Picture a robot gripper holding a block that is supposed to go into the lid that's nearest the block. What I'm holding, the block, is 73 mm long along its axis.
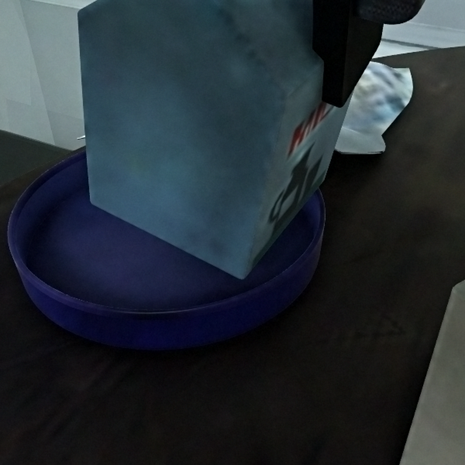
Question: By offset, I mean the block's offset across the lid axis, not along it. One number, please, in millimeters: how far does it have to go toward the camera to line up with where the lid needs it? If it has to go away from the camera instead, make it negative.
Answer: -6.2 mm
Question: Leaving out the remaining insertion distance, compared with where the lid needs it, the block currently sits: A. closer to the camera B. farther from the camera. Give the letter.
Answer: A
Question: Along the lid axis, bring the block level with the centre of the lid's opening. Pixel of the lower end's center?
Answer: [214, 211]
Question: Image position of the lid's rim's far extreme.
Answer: [168, 133]
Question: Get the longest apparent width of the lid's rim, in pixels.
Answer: 308
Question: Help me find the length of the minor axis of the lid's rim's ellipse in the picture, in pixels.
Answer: 174
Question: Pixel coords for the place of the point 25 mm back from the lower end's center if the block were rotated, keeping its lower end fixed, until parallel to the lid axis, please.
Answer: [210, 111]
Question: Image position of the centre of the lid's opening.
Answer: [169, 203]
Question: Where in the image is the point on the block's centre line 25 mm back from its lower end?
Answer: [221, 118]
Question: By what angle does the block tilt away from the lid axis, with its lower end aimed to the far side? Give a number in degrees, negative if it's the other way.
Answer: +8.1
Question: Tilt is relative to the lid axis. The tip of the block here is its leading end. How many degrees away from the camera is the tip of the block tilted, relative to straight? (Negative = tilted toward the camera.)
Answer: 8.1°
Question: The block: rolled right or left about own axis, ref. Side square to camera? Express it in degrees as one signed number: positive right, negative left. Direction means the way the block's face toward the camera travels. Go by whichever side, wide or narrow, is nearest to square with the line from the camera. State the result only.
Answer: -28.1
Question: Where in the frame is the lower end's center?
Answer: [213, 192]
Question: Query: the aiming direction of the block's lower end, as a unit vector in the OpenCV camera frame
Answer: [-0.12, 0.69, 0.71]
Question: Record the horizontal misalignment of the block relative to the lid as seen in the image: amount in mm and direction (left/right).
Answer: 13.2 mm right
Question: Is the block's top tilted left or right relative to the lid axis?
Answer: right
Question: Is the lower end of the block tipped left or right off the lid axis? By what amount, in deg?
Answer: 6.2 degrees left
